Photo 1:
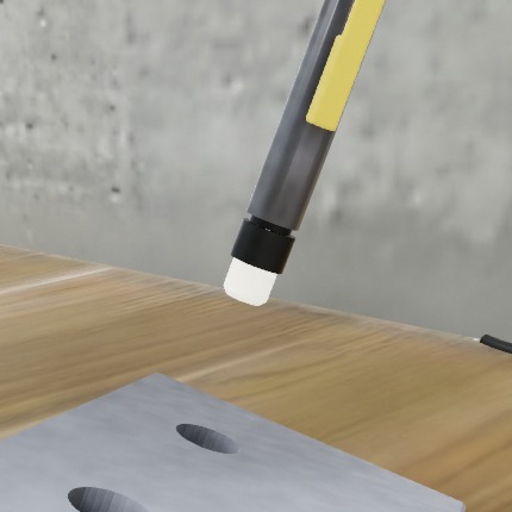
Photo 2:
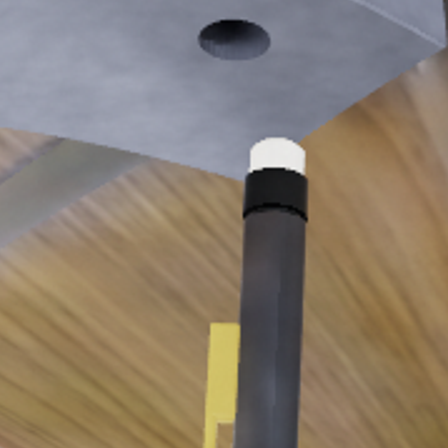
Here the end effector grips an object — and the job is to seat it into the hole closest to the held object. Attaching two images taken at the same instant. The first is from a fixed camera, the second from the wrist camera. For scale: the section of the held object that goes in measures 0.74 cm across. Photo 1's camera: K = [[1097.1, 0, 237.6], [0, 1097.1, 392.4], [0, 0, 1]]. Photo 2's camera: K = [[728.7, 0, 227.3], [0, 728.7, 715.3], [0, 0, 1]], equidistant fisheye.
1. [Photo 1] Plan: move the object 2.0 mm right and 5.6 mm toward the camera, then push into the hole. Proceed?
Yes. It's already straight, so go ahead.
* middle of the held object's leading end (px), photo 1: (243,298)
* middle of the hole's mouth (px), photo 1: (208,438)
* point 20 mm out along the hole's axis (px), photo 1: (259,297)
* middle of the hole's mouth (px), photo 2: (234,40)
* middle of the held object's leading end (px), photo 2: (277,148)
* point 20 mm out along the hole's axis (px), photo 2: (225,158)
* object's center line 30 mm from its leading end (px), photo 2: (268,377)
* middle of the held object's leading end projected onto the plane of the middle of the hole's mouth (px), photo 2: (282,42)
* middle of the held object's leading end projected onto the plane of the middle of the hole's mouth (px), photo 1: (198,422)
